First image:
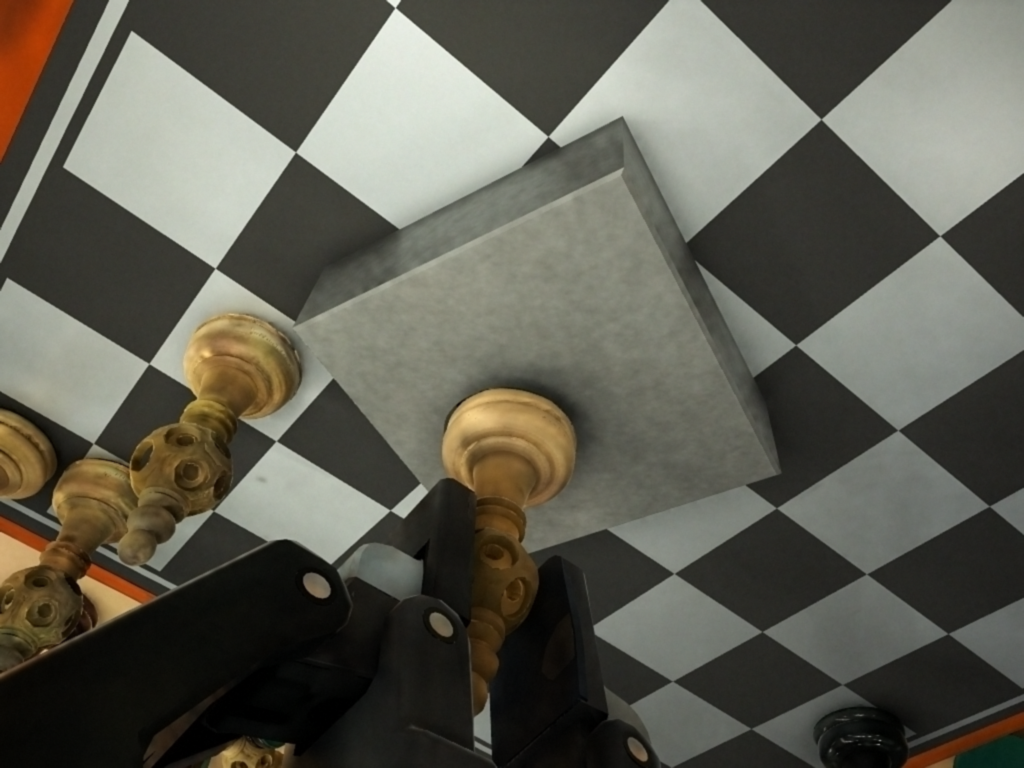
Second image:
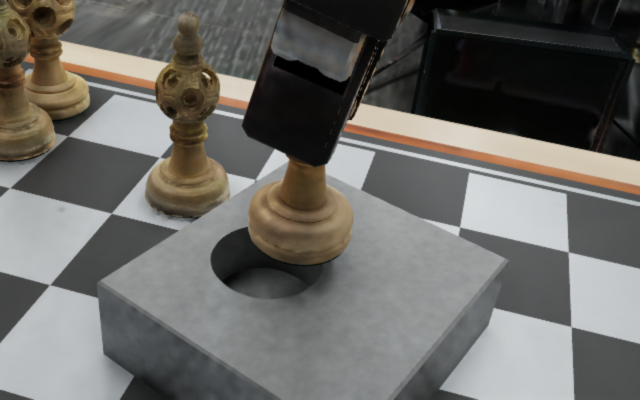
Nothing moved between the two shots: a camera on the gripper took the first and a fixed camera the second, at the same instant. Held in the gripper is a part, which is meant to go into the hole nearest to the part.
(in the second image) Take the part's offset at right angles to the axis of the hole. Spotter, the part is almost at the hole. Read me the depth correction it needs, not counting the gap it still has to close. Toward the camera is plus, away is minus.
+2.4 mm

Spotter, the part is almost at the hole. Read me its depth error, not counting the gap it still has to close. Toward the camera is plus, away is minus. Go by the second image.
-2.4 mm

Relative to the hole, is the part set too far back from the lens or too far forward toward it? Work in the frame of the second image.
Too far back from the lens, 2.4 mm.

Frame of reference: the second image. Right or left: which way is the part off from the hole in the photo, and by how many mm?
Right, 8.1 mm
